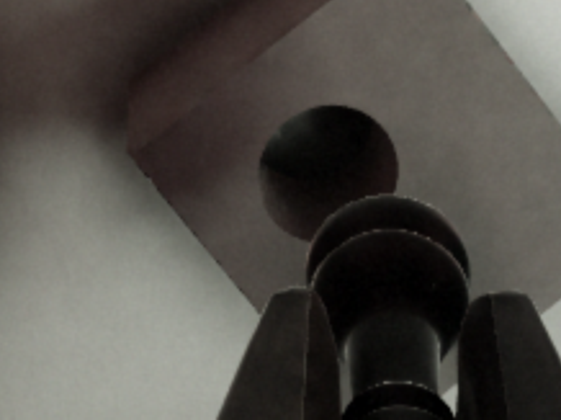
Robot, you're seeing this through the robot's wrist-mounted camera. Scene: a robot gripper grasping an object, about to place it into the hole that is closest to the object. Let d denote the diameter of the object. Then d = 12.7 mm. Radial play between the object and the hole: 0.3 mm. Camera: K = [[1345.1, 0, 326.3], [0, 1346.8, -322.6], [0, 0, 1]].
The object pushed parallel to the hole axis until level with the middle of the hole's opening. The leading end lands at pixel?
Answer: (344, 146)
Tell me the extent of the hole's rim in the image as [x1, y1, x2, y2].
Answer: [257, 105, 398, 243]
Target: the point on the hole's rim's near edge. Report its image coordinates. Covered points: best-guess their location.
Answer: (306, 110)
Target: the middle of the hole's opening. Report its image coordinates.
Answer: (328, 174)
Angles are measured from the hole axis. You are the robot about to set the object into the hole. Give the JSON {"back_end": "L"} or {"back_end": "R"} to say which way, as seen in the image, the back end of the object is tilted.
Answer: {"back_end": "L"}
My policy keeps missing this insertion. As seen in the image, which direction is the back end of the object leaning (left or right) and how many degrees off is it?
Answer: Left, 11.0 degrees
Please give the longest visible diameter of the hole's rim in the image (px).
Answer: 144 px
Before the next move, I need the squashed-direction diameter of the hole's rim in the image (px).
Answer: 134 px
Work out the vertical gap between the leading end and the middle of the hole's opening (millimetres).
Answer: 21.8 mm
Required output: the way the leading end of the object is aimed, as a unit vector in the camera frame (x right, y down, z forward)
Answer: [0.00, -0.26, 0.97]
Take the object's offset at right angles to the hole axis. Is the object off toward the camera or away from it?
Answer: toward
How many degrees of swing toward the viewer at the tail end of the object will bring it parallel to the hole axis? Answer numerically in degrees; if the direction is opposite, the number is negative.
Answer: +7.7
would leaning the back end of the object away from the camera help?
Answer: no
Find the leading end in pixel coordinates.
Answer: (387, 262)
